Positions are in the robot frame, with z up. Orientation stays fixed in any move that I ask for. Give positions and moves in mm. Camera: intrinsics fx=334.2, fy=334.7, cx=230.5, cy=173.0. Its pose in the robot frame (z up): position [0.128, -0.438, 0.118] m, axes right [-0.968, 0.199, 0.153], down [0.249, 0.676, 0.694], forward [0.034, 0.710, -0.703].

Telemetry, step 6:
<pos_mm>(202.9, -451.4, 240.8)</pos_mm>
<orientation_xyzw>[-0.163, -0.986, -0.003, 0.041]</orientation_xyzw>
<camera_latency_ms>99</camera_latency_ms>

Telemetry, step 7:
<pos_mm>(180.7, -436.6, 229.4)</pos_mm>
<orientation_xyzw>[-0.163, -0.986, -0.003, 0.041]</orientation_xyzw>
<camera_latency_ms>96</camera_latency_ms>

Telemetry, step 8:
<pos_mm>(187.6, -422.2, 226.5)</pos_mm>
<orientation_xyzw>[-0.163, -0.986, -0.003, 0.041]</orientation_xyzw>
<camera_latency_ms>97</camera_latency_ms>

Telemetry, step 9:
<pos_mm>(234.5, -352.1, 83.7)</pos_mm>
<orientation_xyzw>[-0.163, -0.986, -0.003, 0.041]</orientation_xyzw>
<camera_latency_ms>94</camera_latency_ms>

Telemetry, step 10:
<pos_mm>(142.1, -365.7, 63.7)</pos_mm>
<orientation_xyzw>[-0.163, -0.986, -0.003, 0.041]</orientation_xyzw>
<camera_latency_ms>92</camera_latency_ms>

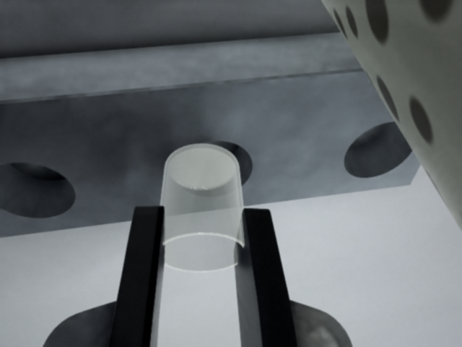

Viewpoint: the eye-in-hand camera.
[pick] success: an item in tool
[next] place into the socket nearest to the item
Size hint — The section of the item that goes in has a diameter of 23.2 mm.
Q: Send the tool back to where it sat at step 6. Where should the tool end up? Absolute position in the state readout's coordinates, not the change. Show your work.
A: Now at (142.1, -365.7, 63.7)
Move by (60.8, -85.7, 177.1)
x: 142.1 + 60.8 = 202.9
y: -365.7 - 85.7 = -451.4
z: 63.7 + 177.1 = 240.8
Final answer: (202.9, -451.4, 240.8)
